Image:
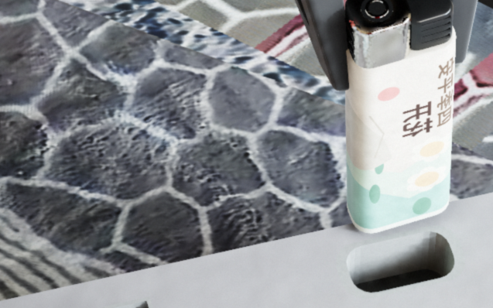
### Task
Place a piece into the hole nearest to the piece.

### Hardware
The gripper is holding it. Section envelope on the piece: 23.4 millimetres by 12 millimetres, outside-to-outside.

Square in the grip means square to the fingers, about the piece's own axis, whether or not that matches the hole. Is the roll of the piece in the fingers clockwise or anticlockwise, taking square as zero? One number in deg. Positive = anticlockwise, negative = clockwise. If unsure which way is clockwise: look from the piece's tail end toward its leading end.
3
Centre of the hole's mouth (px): [400, 261]

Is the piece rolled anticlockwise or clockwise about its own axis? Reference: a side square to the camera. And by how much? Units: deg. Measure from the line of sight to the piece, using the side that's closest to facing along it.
20° anticlockwise

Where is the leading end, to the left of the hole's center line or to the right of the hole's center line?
Left

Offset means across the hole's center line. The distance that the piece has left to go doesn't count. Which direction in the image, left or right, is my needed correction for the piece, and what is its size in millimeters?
Right, 2 mm
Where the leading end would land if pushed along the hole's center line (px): [397, 209]
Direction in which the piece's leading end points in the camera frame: [0.01, 0.55, 0.83]
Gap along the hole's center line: 0.002 m

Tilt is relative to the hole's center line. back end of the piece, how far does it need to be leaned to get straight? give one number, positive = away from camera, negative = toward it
+3°

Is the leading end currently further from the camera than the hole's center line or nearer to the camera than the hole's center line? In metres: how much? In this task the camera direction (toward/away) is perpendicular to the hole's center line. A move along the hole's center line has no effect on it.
0.014 m further
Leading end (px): [398, 204]
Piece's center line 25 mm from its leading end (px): [398, 146]
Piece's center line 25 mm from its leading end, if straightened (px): [402, 140]

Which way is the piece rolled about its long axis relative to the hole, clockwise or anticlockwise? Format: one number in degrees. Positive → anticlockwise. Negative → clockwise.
3
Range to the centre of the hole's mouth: 65.1 cm
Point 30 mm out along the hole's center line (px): [406, 186]
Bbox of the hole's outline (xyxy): [346, 231, 454, 292]
